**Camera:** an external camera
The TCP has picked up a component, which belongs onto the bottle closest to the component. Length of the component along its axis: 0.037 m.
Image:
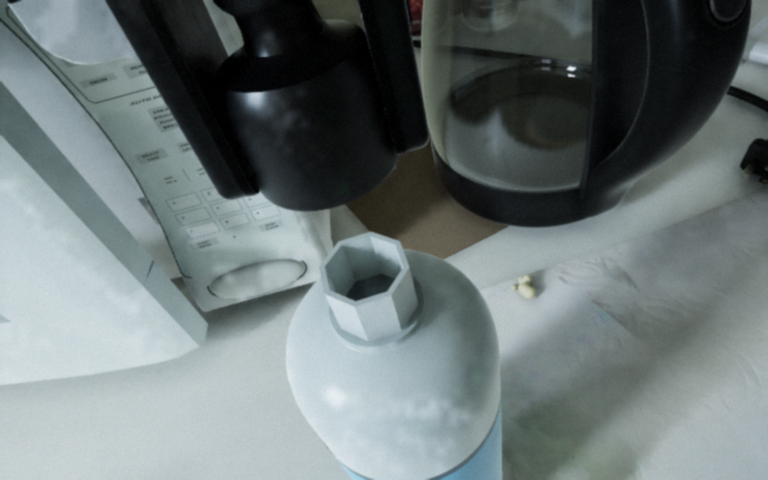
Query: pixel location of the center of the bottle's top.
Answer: (363, 266)
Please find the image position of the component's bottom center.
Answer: (330, 165)
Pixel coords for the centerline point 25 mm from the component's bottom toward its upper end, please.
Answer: (283, 36)
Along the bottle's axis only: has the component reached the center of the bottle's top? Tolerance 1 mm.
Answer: no
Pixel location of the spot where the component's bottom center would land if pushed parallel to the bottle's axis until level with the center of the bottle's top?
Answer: (366, 270)
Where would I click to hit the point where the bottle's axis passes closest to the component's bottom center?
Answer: (326, 161)
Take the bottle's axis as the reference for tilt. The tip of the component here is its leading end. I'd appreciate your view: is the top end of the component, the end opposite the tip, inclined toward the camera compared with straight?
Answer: No
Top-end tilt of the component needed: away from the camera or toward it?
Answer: The top end needs tilting 5° toward the camera.
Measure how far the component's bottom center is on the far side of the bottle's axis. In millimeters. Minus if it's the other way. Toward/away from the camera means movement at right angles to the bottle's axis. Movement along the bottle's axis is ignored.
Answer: -1.5
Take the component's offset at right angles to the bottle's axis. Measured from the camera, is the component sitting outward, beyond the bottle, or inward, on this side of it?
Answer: Inward
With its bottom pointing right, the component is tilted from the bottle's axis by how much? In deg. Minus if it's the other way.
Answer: 1
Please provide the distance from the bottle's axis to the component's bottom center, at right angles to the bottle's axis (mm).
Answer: 1.6 mm
